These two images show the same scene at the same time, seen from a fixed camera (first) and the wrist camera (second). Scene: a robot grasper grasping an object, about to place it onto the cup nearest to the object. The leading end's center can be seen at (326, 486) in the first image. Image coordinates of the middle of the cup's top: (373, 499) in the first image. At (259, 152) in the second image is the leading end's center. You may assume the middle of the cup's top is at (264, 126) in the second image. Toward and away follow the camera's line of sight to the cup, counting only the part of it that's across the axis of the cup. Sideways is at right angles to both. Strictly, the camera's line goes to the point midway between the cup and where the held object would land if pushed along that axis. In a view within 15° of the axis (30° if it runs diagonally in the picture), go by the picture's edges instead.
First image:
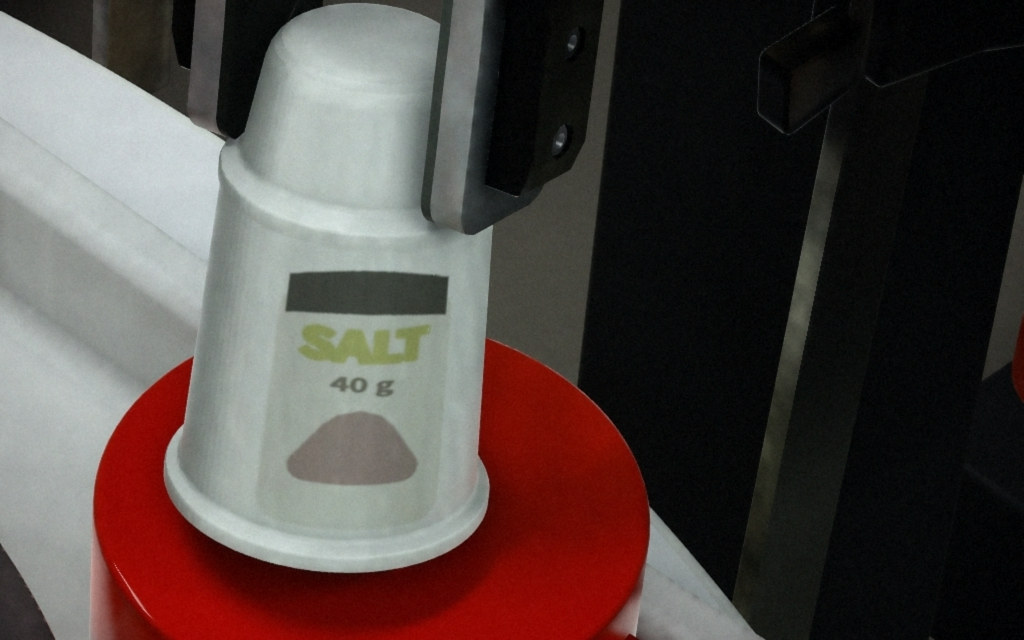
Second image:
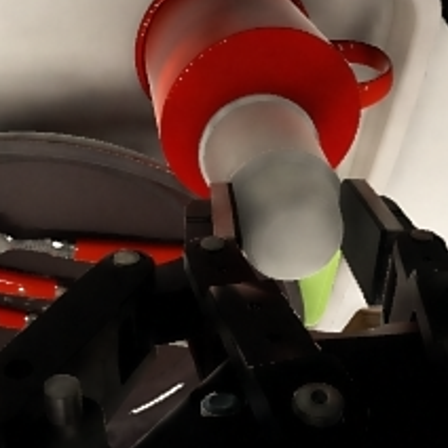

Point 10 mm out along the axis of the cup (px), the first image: (376, 449)
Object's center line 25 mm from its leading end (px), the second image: (269, 177)
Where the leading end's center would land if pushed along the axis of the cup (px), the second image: (255, 143)
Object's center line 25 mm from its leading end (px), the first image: (342, 334)
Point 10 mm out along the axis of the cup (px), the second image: (271, 139)
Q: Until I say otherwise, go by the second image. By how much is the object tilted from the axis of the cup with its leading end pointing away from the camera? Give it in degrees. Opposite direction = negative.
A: 13
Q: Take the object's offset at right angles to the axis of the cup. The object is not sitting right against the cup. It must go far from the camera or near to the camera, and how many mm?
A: Near to the camera, by 6 mm.
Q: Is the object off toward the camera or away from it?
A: away
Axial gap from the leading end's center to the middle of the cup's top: 7 mm
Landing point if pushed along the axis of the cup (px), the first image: (324, 518)
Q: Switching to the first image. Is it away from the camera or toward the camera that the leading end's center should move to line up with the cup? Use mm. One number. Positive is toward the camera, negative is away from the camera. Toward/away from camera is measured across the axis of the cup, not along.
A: -5
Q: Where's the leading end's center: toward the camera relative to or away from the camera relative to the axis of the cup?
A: Toward
